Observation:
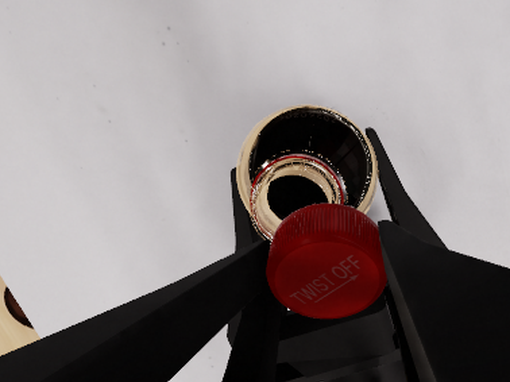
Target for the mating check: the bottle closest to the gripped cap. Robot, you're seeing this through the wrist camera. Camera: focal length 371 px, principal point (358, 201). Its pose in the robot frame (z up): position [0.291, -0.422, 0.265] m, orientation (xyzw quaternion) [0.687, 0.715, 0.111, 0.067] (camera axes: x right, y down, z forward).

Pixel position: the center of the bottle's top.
(293, 212)
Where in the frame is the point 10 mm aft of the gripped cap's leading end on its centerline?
(327, 274)
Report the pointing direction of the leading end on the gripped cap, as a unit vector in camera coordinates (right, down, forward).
[-0.05, -0.55, 0.83]
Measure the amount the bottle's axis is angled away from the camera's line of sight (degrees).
17
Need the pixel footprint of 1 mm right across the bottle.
3.5
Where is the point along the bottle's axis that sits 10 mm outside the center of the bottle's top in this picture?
(288, 222)
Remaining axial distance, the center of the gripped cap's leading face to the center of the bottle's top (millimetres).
11.8 mm
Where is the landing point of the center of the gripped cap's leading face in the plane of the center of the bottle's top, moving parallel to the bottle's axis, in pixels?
(329, 233)
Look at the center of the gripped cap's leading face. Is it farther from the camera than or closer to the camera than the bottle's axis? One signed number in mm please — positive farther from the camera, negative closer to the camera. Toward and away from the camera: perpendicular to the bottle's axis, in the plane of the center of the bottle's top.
4.2
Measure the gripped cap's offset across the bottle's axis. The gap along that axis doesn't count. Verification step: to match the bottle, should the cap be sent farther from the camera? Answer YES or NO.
NO
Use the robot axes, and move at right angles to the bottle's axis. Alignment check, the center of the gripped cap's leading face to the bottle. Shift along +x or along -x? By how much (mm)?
6.3 mm -x
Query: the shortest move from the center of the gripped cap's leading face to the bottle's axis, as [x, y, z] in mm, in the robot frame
[-6.3, -10.8, 0.0]
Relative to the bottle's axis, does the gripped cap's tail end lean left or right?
right
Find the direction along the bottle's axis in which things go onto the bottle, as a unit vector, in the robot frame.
[0.00, 0.00, -1.00]
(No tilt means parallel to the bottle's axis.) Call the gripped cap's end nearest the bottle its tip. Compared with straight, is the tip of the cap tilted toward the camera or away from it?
The tip is tilted 18° toward the camera.
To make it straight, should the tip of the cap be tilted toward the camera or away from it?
The tip should be tilted 18° away from the camera.
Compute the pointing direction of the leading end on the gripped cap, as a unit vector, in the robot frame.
[-0.32, -0.01, -0.95]
